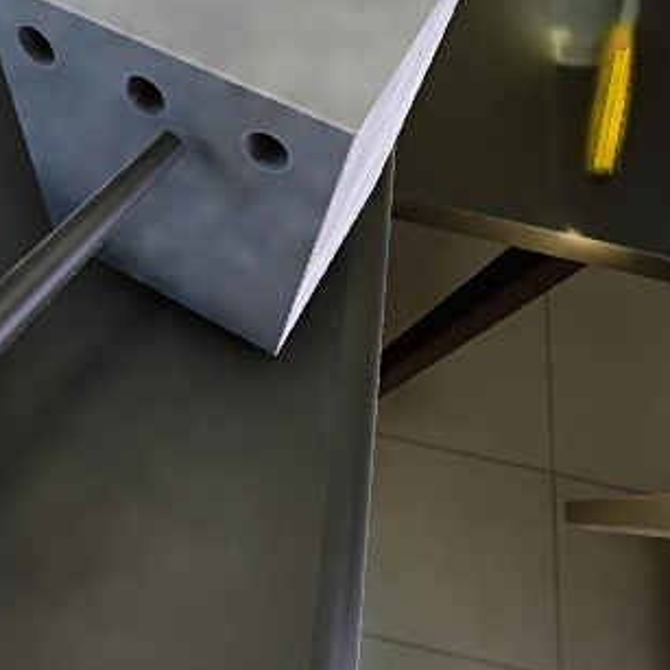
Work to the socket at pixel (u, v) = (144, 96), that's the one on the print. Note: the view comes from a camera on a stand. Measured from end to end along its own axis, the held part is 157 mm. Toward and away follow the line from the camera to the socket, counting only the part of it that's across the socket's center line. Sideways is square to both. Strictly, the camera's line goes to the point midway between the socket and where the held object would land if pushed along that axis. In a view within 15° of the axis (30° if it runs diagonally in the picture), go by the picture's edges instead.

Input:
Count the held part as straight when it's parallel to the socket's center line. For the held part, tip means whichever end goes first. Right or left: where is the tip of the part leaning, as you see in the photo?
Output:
right
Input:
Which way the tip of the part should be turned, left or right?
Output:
It should be turned to the left.
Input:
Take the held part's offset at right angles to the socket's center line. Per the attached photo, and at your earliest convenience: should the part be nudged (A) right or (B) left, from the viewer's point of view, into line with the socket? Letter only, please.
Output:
B
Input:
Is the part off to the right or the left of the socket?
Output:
It's off to the right.
